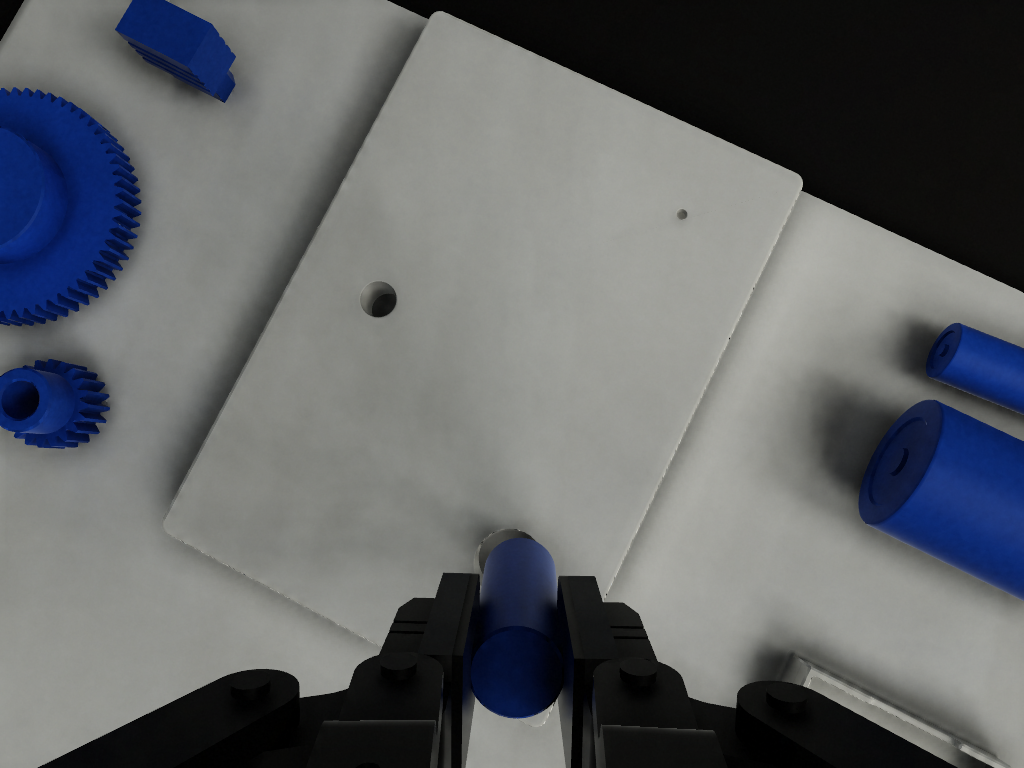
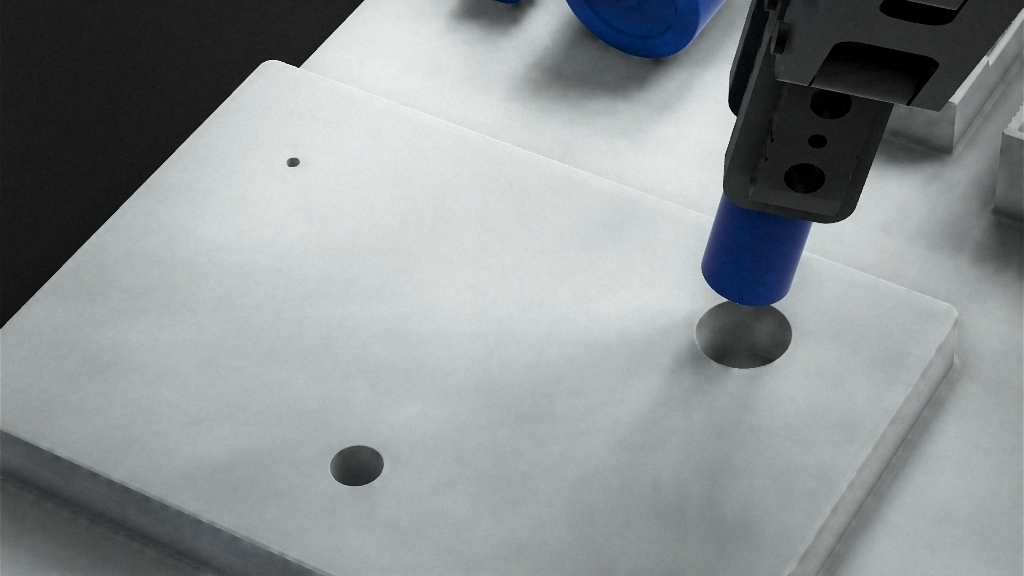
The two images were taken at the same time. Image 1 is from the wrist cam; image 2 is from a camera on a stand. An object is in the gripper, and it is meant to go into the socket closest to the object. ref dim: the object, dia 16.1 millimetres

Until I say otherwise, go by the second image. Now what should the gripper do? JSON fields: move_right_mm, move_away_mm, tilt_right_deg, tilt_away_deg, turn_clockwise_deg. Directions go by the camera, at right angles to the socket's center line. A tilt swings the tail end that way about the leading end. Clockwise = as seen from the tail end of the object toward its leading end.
{"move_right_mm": -0.2, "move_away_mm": -2.8, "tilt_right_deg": -12, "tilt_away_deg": -1, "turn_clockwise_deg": 0}
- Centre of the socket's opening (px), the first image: [509, 564]
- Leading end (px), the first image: [519, 571]
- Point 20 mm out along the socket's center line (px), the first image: [505, 575]
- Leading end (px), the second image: [745, 274]
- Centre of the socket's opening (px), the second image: [743, 333]
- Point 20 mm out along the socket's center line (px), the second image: [744, 252]
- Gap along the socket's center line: 11.7 mm
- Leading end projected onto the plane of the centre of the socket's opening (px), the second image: [744, 321]
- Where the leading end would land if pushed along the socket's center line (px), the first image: [521, 565]
